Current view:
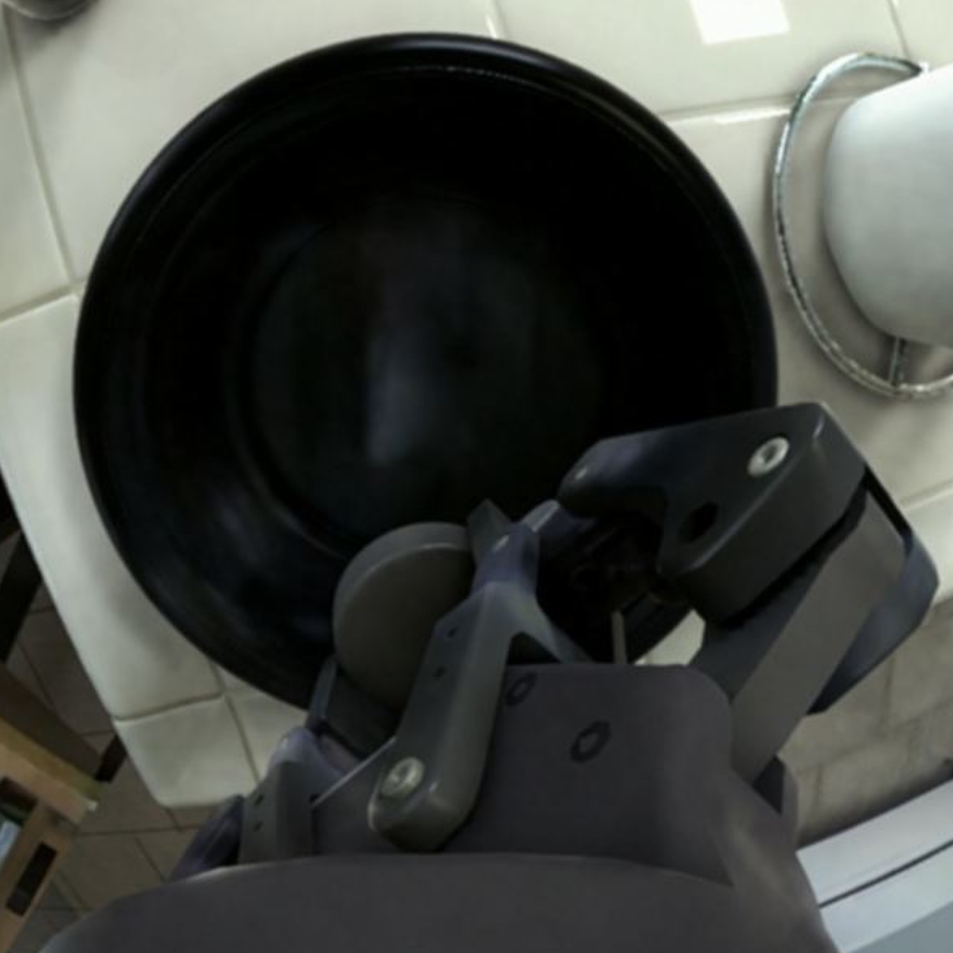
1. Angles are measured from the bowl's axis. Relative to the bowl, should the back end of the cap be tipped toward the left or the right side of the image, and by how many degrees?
Toward the left side, 6.3 degrees
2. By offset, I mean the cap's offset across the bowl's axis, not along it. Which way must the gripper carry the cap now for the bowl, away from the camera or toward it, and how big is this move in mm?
Toward the camera, 44 mm.
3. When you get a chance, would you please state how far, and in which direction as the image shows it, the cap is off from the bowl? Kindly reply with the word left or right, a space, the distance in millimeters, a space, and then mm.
left 8 mm
